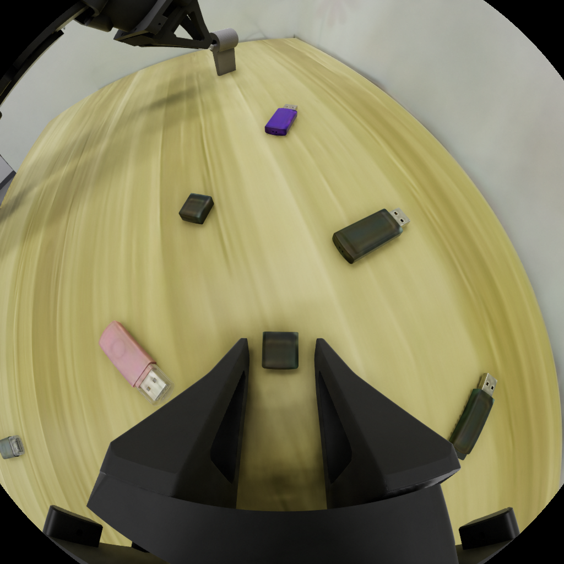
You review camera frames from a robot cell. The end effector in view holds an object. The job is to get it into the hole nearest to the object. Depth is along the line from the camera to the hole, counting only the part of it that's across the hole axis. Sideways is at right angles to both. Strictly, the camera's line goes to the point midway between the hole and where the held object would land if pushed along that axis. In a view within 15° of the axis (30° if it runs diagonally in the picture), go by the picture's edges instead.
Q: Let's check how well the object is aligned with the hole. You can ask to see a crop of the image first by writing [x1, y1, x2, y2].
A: [160, 0, 260, 100]
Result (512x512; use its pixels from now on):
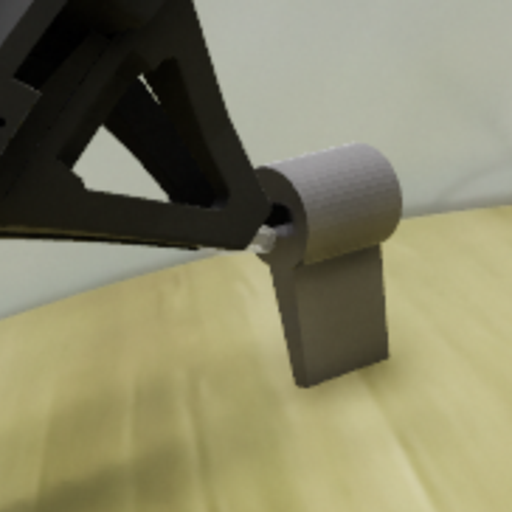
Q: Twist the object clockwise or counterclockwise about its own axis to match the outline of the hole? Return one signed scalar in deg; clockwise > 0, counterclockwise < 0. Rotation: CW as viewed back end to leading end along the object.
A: -14
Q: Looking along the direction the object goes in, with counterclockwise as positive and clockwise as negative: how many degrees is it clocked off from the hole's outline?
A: -14°
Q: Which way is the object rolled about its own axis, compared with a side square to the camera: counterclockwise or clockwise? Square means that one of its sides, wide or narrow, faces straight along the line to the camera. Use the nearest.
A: Clockwise
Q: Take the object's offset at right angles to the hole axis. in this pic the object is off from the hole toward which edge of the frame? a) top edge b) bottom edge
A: b
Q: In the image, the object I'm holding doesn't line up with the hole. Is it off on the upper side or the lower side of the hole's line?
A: lower
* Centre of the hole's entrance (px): (272, 218)
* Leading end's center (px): (258, 234)
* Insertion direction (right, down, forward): [0.70, -0.67, 0.25]
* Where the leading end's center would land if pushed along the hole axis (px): (272, 230)
